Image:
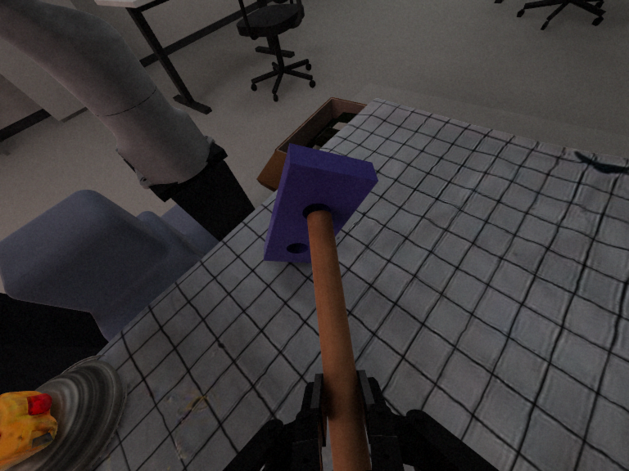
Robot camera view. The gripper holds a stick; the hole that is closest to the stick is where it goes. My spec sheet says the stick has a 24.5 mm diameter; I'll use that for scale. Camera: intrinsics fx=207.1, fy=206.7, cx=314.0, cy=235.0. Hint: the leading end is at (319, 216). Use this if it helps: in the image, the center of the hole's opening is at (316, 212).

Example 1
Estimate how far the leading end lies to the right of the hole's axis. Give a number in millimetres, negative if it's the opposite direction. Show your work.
Leading end at (319, 216), hole at (316, 212)
Gap along the axis ≈ 4.3 mm
Pushed straight in, it lands at (318, 212)
Its miss has a component of 2.0 px right
Scale that way ≈ 1.0 px/mm
Offset = 2.0 / 1.0 = 2.0 mm
=> 2.0
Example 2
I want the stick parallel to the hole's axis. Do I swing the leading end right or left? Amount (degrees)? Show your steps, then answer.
Leading end at (319, 216)
50 mm back along its center line: (325, 264)
If it were straight, that would be at (324, 262)
The difference has a component of 0.6 px right
At about 1.13 px/mm, that's 0.6 / 1.13 = 0.5 mm
Its tail end leans asin(0.5 / 50) = 1° that way, so its leading end points left
=> 1° right
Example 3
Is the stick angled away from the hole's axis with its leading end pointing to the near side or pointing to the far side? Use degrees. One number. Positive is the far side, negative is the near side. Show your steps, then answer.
If it were straight, the stick would be seen about 54° from end-on
It's seen about 62° from end-on
Its tail end leans 62 - 54 = 8° to the far side, so its leading end points to the near side
=> -8
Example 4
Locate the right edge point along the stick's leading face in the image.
(331, 214)
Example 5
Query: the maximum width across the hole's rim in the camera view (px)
29
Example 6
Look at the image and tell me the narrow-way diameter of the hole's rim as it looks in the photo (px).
17
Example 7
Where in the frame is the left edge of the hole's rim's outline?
(302, 214)
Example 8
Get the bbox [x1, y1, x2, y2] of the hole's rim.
[302, 203, 330, 220]
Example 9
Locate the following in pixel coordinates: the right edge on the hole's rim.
(330, 211)
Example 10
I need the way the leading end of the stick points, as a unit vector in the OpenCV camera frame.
[-0.11, -0.91, 0.39]
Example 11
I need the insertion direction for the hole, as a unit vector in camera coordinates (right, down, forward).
[-0.09, -0.85, 0.51]
